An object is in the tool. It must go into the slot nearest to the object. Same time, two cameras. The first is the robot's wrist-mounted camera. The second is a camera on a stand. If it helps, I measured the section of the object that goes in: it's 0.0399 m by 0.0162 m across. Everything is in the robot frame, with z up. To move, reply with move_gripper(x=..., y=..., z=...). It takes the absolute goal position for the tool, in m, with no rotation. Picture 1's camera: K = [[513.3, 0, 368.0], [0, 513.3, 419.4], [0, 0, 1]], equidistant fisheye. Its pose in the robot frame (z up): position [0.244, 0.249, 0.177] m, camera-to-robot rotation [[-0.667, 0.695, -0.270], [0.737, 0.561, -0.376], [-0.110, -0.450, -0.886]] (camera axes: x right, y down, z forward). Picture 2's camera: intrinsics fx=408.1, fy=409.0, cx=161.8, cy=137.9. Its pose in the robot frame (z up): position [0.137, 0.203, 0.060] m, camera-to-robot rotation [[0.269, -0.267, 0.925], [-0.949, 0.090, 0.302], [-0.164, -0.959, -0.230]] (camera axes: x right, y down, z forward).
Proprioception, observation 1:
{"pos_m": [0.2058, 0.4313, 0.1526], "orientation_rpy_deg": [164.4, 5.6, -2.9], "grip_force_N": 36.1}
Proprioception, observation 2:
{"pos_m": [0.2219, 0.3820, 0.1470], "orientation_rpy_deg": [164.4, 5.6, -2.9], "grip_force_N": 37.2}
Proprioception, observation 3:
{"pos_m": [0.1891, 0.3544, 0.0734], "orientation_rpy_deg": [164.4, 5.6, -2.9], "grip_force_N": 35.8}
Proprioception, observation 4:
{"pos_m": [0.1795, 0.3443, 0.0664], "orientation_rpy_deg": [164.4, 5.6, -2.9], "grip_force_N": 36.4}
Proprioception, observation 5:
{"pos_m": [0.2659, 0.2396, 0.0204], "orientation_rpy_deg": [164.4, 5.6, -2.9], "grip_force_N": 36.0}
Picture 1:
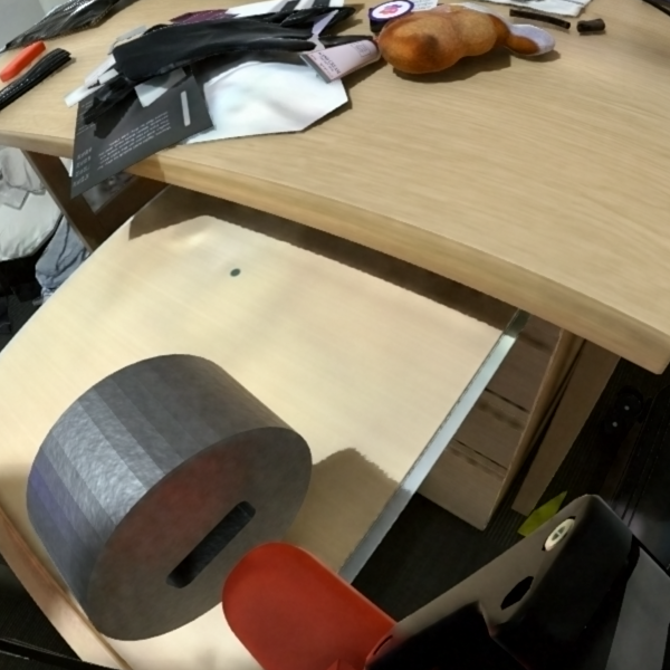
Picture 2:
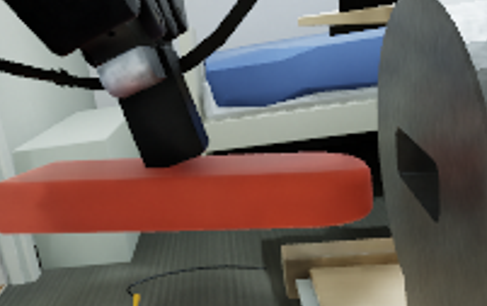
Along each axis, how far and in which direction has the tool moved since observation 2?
[0.0440, -0.1424, -0.1266]

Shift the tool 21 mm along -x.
move_gripper(x=0.2449, y=0.2396, z=0.0204)
